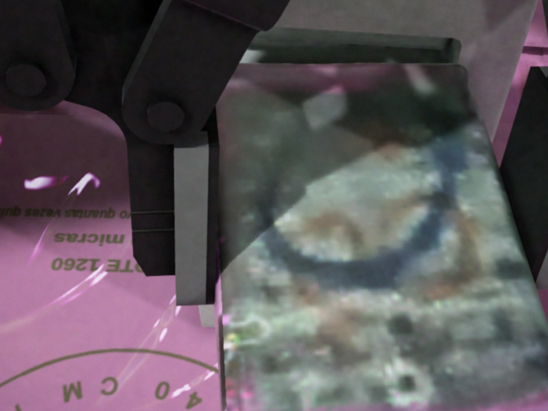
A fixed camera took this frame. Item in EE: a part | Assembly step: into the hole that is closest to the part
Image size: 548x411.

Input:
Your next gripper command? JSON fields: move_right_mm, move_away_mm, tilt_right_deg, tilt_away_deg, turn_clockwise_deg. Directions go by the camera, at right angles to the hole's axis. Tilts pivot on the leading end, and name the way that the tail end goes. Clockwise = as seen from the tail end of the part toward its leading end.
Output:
{"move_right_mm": -1.1, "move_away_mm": 1.4, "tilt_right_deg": -10, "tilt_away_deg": -1, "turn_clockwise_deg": -5}

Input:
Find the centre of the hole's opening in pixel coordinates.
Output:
(330, 54)

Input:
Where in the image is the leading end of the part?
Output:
(334, 80)

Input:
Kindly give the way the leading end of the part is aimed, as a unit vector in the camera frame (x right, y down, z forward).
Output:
[-0.10, -0.79, 0.60]

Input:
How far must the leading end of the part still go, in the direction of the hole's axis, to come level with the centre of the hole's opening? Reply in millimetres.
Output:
9.2 mm

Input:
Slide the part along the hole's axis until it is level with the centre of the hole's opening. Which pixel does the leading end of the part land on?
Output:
(336, 50)

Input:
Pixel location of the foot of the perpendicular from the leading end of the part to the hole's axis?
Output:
(328, 84)

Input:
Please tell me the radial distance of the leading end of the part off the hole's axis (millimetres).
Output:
1.8 mm
